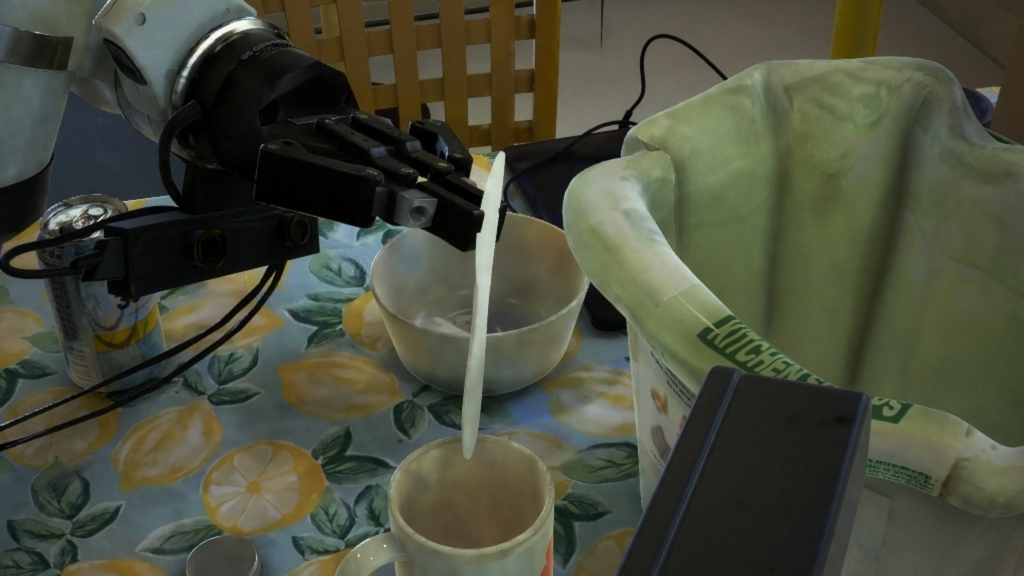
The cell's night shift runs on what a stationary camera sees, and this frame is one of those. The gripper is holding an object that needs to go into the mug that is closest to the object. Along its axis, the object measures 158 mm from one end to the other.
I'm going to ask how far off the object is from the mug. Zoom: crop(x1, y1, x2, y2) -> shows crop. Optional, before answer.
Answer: crop(300, 296, 580, 576)
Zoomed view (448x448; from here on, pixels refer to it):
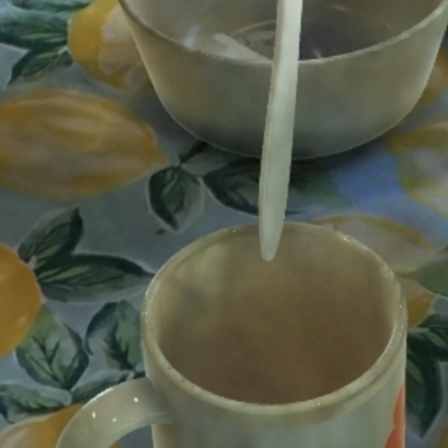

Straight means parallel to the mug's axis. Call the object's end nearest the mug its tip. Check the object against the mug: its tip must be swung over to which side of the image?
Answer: Right

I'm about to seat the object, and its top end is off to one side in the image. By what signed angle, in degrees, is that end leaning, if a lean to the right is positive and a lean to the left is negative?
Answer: 7°

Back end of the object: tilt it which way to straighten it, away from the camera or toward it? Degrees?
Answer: Toward the camera, 17°

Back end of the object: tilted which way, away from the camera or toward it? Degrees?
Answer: Away from the camera, 17°

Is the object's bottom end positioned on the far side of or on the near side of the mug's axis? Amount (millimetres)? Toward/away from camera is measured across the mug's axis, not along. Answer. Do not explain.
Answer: 12.9 mm to the far side
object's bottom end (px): [268, 260]
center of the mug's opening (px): [273, 312]
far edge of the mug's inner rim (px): [270, 228]
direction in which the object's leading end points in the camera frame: [-0.09, 0.94, 0.32]
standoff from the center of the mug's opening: 9.7 mm
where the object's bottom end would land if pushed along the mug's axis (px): [269, 283]
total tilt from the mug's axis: 18°
